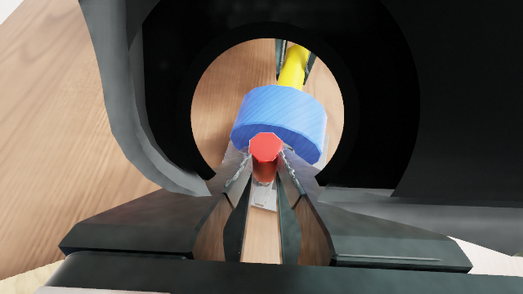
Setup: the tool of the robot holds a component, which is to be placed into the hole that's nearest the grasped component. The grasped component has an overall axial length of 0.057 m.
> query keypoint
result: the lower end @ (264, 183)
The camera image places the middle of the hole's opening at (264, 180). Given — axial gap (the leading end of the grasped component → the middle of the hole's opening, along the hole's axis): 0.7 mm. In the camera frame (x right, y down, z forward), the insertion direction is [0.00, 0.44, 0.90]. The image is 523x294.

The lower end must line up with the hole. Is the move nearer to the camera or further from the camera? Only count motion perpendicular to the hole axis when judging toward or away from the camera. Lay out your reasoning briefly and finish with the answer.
Lower end at (264, 183), hole at (264, 180)
Gap along the axis ≈ 0.7 mm
Pushed straight in, it lands at (264, 184)
Its miss has a component of 3.8 px nearer to the camera
Scale that way ≈ 1.42 px/mm
Offset = 3.8 / 1.42 = 2.7 mm
Final answer: further
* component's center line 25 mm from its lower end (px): (265, 171)
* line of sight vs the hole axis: 17 deg
